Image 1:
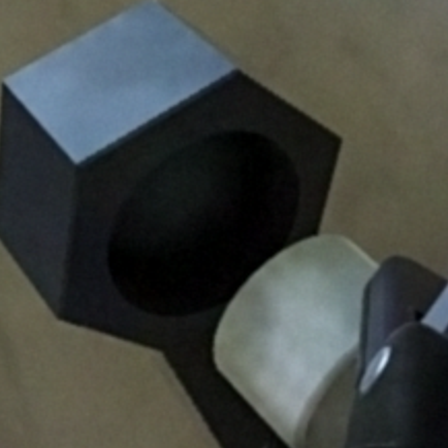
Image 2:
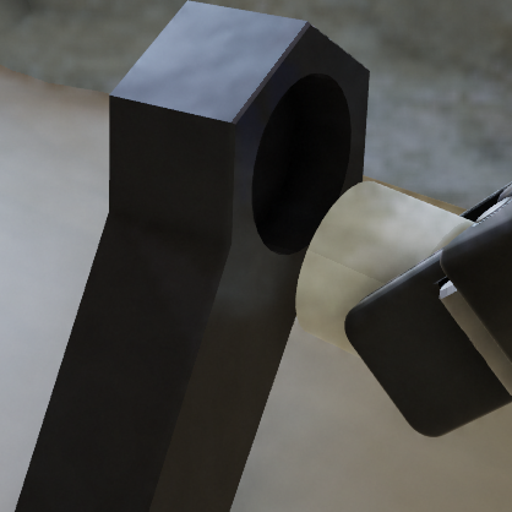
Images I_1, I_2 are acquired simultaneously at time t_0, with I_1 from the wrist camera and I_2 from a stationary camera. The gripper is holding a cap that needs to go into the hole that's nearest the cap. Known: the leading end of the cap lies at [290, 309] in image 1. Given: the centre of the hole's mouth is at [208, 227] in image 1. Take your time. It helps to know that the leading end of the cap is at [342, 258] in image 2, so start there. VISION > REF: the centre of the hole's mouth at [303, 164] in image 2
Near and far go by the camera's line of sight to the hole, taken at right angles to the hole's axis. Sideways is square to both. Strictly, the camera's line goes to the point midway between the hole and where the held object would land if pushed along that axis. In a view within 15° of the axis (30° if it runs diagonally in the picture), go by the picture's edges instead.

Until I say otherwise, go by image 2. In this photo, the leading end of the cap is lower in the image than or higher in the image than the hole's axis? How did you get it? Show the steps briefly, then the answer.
Leading end at [342, 258], hole at [303, 164]
Gap along the axis ≈ 9.9 mm
Pushed straight in, it lands at [289, 243]
Its miss has a component of 79.6 px toward the bottom of the picture
Scale that way ≈ 6.22 px/mm
Offset = 79.6 / 6.22 = 12.8 mm
So: Lower
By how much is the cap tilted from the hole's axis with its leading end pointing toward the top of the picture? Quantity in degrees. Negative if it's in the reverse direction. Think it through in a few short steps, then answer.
Leading end at [342, 258]
10 mm back along its center line: [397, 282]
If it were straight, that would be at [399, 273]
The difference has a component of 8.7 px toward the bottom of the picture
At about 6.5 px/mm, that's 8.7 / 6.5 = 1.3 mm
Its back end leans asin(1.3 / 10) = 7° that way, so its leading end points toward the top of the picture
So: 7
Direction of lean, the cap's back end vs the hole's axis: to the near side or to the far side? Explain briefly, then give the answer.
Leading end at [342, 258]
10 mm back along its center line: [397, 282]
If it were straight, that would be at [399, 273]
The difference has a component of 1.0 px to the far side
At about 2.76 px/mm, that's 1.0 / 2.76 = 0.4 mm
Its back end leans asin(0.4 / 10) = 2° that way, so its leading end points to the near side
So: Far side
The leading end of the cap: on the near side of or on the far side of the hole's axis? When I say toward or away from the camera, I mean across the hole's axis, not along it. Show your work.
Image 2: leading end at [342, 258], hole at [303, 164]
Image 1: leading end at [290, 309], hole at [208, 227]
Let g be the gap along the axis, d the offset away from image 2's camera, and s the offset downward in image 2
s ≈ 12.8 mm
In image 2 it looks 9.4 mm out along the axis: 0.87 g + 0.49 d - 0.02 s = 9.4
In image 1 it looks 0.2 mm across the axis (right is positive): 0.99 d - 0.14 s = 0.2
Solving: g = 10.0 mm, d = 2.0 mm
So: Far side
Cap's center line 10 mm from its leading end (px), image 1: [334, 353]
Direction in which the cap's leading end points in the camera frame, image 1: [-0.64, -0.59, 0.48]
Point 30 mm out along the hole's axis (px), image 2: [476, 206]
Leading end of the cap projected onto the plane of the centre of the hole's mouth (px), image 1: [253, 271]
